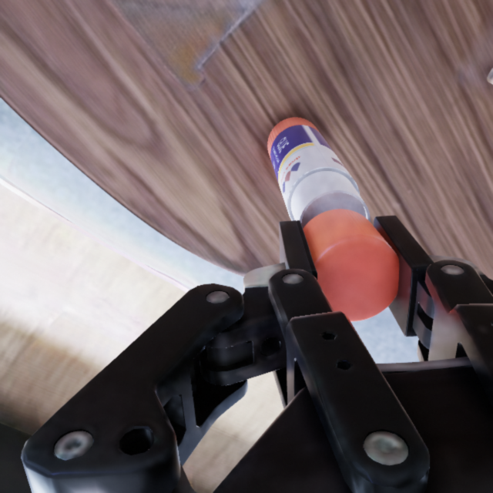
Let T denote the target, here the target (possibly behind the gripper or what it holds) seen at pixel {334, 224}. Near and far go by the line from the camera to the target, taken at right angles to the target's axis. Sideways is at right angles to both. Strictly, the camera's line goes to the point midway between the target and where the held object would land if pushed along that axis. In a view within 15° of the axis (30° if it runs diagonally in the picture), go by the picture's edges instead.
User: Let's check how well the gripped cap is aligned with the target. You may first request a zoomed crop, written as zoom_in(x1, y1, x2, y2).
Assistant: zoom_in(230, 130, 430, 330)
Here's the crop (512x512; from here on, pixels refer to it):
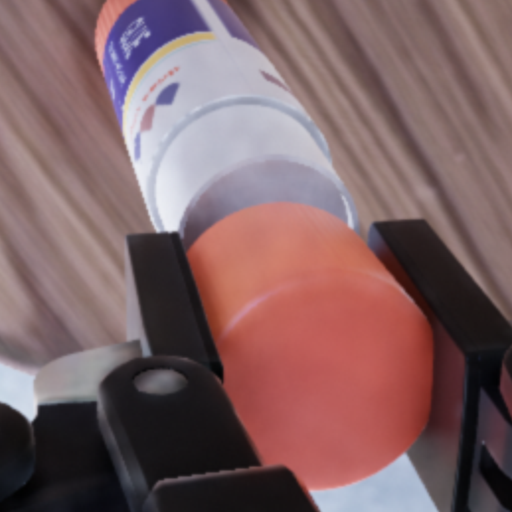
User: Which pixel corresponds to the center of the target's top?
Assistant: [267, 241]
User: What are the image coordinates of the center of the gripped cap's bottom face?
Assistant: [273, 303]
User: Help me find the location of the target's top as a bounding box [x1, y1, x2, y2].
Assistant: [175, 154, 359, 322]
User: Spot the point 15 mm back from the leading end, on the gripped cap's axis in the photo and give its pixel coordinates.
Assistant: [301, 350]
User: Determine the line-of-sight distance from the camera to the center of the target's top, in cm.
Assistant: 17.4 cm
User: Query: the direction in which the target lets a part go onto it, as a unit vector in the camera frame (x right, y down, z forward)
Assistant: [-0.06, -0.45, 0.89]
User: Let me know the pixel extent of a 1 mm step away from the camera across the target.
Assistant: 6.9
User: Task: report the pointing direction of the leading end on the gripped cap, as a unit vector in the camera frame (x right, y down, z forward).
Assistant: [-0.05, -0.35, 0.93]
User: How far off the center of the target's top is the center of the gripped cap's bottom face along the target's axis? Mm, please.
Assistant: 6.2 mm
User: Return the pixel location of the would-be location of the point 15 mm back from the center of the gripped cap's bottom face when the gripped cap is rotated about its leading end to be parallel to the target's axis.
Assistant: [301, 361]
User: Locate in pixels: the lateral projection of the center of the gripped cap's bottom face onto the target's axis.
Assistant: [278, 261]
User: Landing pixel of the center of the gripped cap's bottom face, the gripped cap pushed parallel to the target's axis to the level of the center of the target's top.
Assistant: [263, 282]
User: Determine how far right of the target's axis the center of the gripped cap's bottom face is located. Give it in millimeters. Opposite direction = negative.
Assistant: -2.8
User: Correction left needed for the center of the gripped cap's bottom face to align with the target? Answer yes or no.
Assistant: No
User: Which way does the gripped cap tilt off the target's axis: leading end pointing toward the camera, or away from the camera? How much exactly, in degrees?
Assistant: 5° away
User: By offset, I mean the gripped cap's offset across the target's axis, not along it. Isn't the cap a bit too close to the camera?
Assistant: No
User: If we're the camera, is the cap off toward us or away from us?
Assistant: away from us
